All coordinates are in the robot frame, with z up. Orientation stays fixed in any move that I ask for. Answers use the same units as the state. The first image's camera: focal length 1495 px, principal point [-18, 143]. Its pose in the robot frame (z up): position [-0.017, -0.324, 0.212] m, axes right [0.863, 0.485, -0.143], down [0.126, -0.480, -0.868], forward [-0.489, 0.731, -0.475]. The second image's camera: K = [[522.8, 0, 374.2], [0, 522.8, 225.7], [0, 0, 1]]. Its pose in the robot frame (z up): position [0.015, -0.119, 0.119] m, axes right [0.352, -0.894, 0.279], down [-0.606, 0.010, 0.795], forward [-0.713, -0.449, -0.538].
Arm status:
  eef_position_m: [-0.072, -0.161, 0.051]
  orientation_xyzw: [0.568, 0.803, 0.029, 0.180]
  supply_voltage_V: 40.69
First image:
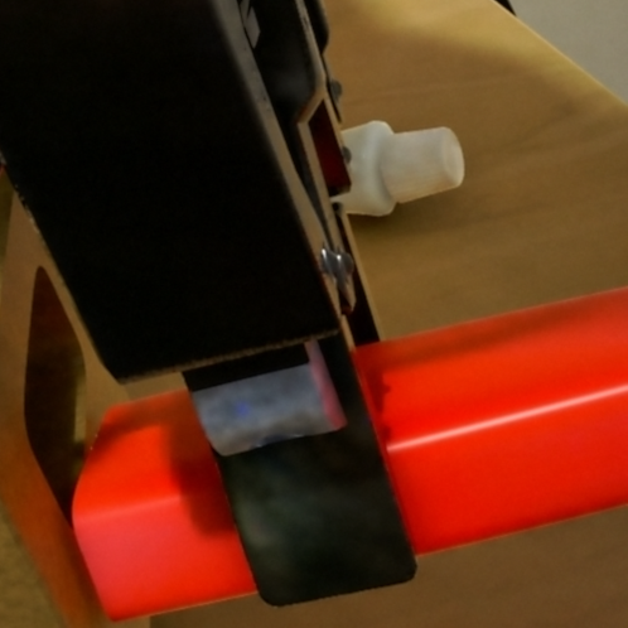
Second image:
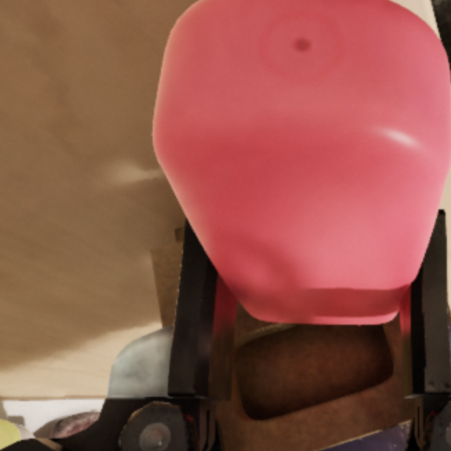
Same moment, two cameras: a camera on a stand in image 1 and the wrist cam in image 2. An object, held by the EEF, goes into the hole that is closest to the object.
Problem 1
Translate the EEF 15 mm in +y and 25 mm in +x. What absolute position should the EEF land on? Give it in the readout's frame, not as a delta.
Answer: [-0.047, -0.146, 0.051]

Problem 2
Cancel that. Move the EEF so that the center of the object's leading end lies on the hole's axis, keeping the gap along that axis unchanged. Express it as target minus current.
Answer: [-0.008, 0.006, 0.017]
